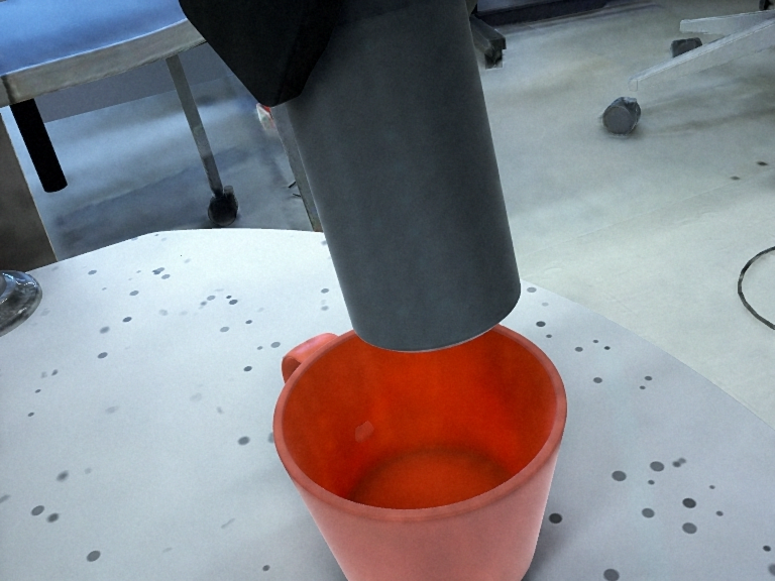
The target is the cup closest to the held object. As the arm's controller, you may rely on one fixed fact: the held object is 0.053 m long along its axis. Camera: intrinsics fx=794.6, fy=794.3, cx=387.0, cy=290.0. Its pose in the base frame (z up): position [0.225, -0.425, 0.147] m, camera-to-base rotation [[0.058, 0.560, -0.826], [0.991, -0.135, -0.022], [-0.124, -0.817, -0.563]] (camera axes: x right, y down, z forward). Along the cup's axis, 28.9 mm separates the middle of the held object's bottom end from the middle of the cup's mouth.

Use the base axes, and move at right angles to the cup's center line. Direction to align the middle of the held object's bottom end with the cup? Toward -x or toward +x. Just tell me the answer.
-x

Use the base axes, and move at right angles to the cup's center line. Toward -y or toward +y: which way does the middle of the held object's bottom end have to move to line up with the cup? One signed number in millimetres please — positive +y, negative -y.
-5

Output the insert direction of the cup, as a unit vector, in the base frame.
[0.00, 0.00, -1.00]

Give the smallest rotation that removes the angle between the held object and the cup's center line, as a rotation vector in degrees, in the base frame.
[-6, 8, 0]

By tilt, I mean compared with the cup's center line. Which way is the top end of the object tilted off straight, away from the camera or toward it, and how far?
Away from the camera, 8.4 degrees

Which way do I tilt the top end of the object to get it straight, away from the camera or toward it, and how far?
Toward the camera, 8.4 degrees

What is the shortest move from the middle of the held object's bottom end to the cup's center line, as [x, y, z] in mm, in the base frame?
[-11.9, -5.3, 0.0]

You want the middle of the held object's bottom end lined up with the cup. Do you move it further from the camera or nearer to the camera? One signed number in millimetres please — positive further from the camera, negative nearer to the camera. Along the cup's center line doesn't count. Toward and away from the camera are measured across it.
+12

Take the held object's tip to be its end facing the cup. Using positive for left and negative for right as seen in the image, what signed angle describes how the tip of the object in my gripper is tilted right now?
-6.6°

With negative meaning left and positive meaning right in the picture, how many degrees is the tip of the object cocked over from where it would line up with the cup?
6.6°
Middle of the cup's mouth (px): (417, 399)
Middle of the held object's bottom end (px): (437, 312)
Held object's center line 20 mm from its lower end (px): (409, 199)
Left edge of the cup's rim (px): (281, 415)
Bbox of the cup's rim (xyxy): [281, 317, 556, 507]
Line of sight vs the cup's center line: 47.8 degrees
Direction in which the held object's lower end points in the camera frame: [0.24, 0.87, 0.43]
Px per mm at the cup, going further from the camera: 3.5
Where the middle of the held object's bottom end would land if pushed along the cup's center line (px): (451, 438)
